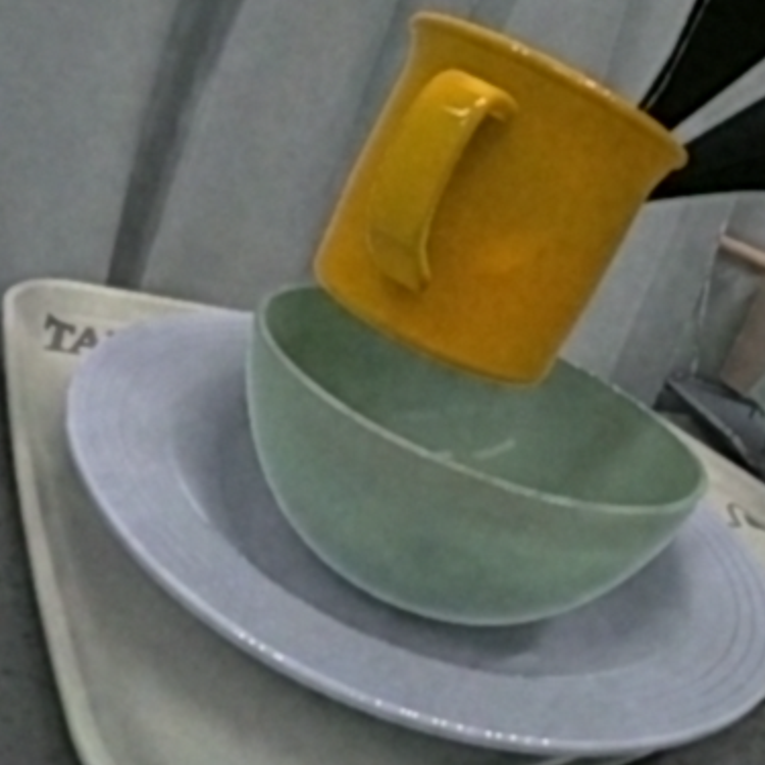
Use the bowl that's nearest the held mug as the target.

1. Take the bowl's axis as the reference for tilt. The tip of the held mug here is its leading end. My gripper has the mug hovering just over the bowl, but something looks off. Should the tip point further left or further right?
Further right.
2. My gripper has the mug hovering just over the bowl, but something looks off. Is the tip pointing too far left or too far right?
Too far left.
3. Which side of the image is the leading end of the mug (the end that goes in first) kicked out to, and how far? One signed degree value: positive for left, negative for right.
6°
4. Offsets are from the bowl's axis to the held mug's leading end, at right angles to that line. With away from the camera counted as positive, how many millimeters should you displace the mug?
11.1 mm
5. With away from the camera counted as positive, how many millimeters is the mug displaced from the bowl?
-11.1 mm
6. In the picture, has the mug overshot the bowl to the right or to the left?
It has overshot to the left.
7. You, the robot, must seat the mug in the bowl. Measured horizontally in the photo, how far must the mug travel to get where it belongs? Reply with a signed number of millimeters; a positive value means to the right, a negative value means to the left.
+21.5 mm
